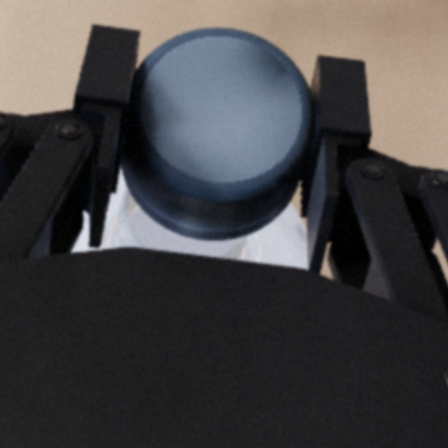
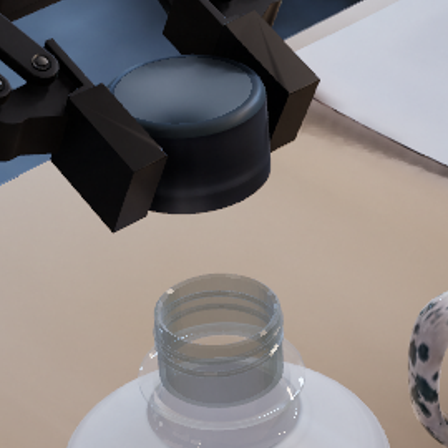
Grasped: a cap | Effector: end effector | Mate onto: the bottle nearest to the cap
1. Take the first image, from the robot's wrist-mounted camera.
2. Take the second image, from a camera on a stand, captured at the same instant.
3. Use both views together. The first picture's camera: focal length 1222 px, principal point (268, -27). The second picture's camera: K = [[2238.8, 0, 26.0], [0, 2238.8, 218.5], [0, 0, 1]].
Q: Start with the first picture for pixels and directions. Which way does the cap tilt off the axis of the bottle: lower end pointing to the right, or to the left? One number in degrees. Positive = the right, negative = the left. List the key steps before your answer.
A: Lower end at (212, 154)
10 mm back along its center line: (217, 128)
If it were straight, that would be at (219, 126)
The difference has a component of 1.5 px to the left
At about 6.22 px/mm, that's 1.5 / 6.22 = 0.2 mm
Its back end leans asin(0.2 / 10) = 1° that way, so its lower end points to the right
Answer: 1

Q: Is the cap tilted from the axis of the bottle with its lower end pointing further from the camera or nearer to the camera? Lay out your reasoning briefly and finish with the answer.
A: Lower end at (212, 154)
10 mm back along its center line: (217, 128)
If it were straight, that would be at (219, 126)
The difference has a component of 1.8 px nearer to the camera
At about 5.55 px/mm, that's 1.8 / 5.55 = 0.3 mm
Its back end leans asin(0.3 / 10) = 2° that way, so its lower end points further from the camera
Answer: Further

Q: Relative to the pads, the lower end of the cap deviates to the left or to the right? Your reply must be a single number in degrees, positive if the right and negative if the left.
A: 0

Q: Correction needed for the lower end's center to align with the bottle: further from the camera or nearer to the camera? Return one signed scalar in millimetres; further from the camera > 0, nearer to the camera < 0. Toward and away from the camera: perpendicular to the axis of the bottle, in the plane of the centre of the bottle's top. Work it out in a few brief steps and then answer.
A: The first picture: lower end at (212, 154), bottle at (187, 207)
The second picture: lower end at (188, 172), bottle at (216, 308)
Let g be the gap along the axis, d the offset away from the first picture's camera, and s the offset to the right in the first picture
s ≈ 2.0 mm
In the first picture it looks 9.5 mm out along the axis: 0.41 g + 0.91 d - 0.01 s = 9.5
In the second picture it looks 25.7 mm out along the axis: 0.8 g - 0.5 d - 0.32 s = 25.7
Solving: g = 30.8 mm, d = -3.4 mm
Answer: 3.4
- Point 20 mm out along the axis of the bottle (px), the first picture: (198, 161)
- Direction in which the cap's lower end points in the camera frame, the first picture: [-0.12, 0.54, 0.83]
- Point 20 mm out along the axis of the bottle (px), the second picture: (210, 223)
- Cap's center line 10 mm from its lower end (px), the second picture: (185, 126)
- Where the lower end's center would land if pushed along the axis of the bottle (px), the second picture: (198, 304)
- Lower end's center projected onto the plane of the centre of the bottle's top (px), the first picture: (193, 226)
